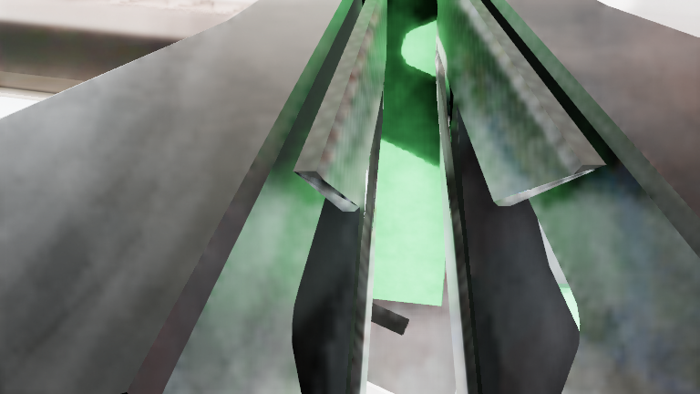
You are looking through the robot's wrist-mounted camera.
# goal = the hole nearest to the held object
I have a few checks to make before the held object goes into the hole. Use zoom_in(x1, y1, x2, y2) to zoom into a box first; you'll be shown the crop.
zoom_in(200, 10, 580, 390)
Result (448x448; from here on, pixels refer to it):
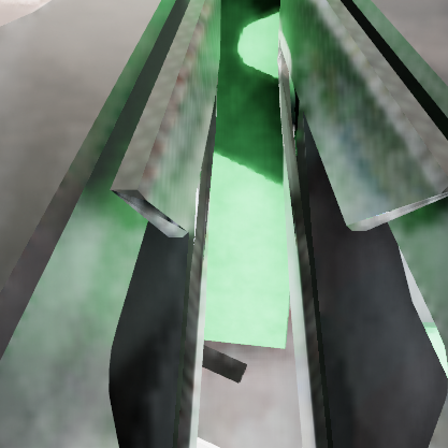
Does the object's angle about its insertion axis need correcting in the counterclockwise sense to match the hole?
No.
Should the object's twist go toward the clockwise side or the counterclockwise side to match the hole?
clockwise
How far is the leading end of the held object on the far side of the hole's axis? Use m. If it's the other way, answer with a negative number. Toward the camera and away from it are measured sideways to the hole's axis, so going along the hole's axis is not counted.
-0.0015
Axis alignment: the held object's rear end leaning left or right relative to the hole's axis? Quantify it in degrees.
13° left
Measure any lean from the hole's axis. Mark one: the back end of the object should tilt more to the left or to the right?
right
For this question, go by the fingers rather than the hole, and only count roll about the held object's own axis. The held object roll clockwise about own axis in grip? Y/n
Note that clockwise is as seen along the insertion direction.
Yes
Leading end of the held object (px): [244, 336]
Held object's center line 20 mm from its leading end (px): [247, 228]
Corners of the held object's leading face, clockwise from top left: [205, 323], [287, 331], [285, 349], [202, 341]
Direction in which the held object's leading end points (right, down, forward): [0.04, 0.73, 0.69]
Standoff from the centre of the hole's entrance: 0.0096 m
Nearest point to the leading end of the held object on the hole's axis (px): [220, 317]
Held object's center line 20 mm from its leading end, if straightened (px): [286, 236]
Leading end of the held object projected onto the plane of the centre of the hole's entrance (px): [228, 375]
